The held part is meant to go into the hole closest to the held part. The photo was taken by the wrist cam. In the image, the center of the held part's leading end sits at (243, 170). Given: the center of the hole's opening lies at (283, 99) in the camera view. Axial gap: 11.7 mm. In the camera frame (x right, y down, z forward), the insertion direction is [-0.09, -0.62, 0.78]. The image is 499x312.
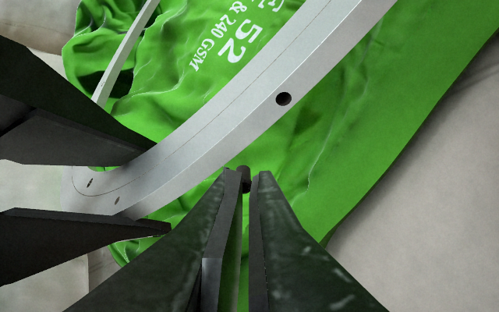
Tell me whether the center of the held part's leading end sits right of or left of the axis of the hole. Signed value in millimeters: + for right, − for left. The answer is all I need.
-15

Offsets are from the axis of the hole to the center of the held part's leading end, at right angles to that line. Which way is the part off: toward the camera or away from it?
Away from the camera, 13 mm.

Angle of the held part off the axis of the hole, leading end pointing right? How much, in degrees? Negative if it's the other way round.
+3

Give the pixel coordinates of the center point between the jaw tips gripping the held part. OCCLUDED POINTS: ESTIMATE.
(244, 167)

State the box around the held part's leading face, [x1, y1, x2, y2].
[235, 165, 250, 176]

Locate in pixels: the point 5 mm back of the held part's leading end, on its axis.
(243, 183)

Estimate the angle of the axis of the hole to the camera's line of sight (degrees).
32 degrees

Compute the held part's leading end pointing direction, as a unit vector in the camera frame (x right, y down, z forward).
[-0.03, -0.62, 0.78]

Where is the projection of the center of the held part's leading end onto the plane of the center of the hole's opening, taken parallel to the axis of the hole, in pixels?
(240, 145)
